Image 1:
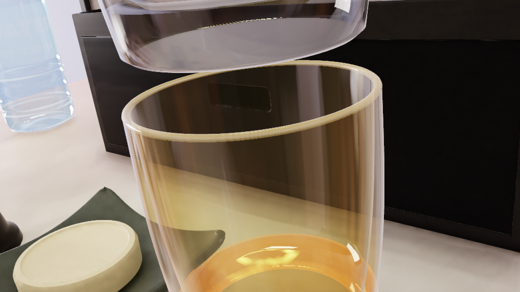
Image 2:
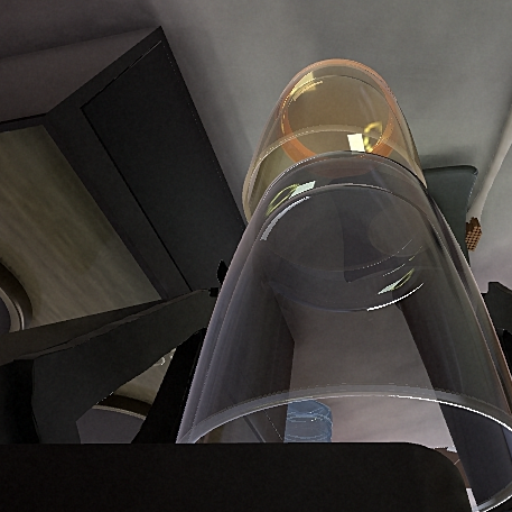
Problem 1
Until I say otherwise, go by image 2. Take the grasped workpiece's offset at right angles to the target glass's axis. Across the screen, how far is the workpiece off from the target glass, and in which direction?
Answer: 4 mm to the right
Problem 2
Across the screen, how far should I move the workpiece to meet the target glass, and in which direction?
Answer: 4 mm to the left
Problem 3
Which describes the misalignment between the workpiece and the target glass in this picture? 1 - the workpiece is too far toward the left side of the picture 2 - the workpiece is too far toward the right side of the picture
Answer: 2
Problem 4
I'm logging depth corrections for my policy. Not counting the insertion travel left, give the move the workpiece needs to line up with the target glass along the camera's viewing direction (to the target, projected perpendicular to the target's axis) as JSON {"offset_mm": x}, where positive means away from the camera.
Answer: {"offset_mm": 5}
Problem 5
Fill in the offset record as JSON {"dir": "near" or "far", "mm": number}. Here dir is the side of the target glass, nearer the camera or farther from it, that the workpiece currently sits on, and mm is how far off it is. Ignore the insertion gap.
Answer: {"dir": "near", "mm": 5}
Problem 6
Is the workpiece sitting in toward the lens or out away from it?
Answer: in
